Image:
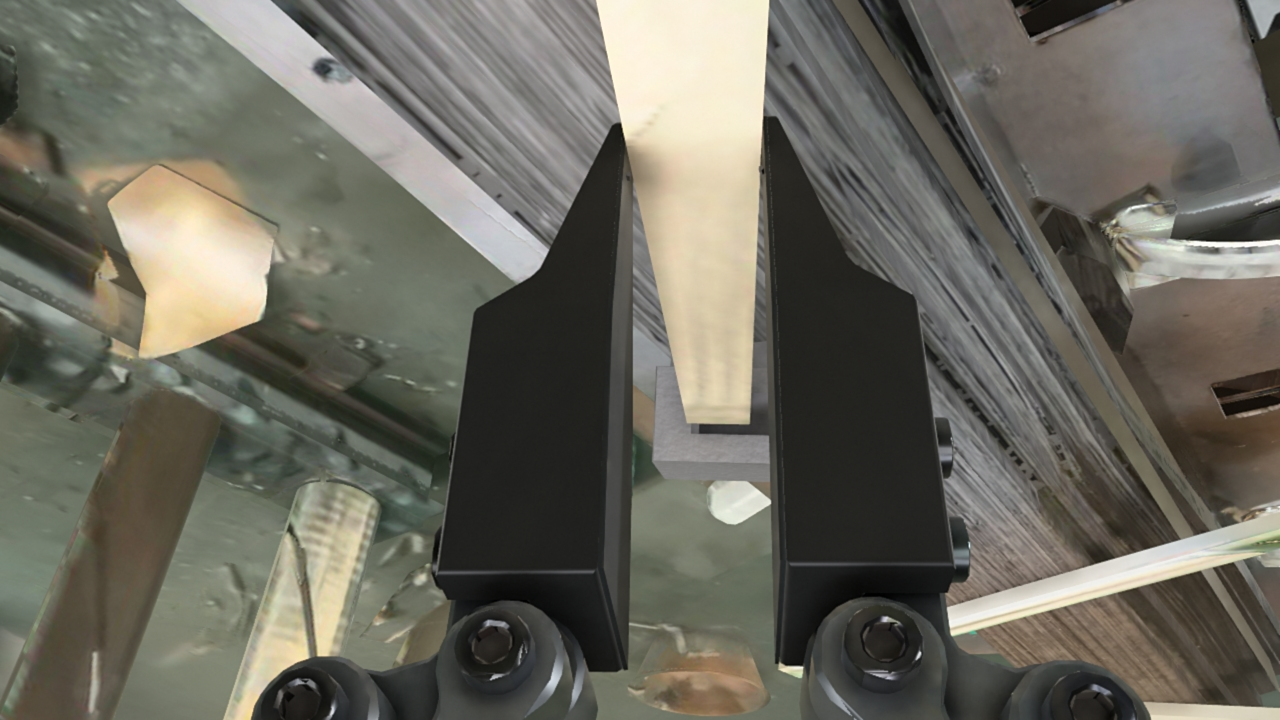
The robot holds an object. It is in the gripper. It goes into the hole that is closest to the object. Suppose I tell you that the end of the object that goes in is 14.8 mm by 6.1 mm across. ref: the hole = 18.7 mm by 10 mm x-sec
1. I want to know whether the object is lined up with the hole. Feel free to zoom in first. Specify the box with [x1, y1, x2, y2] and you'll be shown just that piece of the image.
[640, 340, 800, 500]
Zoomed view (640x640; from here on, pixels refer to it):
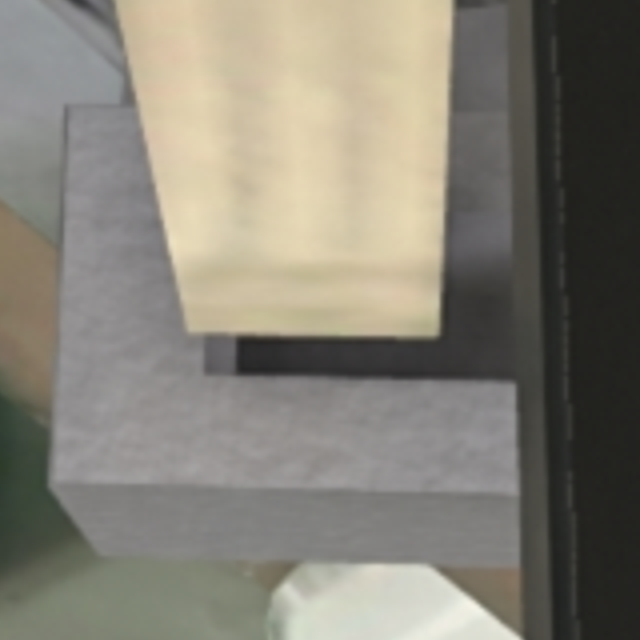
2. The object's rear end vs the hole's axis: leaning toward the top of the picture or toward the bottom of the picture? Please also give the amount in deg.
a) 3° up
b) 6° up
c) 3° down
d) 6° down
a
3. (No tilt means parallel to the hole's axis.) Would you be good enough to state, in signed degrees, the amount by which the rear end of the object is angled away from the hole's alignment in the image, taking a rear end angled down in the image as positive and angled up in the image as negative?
-3°
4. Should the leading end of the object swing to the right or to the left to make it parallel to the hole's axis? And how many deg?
1° right
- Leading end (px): [315, 284]
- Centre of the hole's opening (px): [364, 294]
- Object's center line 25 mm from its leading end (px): [309, 177]
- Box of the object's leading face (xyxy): [188, 232, 443, 337]
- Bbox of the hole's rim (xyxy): [202, 207, 527, 382]
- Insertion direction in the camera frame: [0.11, 0.23, 0.97]
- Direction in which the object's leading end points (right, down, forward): [0.08, 0.27, 0.96]
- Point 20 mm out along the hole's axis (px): [354, 227]
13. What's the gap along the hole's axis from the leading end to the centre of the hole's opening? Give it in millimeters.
Unclear when looking along the axis: about 0 to 15 mm. A look from the side would settle it.
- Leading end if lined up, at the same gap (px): [363, 285]
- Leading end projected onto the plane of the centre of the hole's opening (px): [317, 293]
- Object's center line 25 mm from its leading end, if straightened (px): [297, 198]
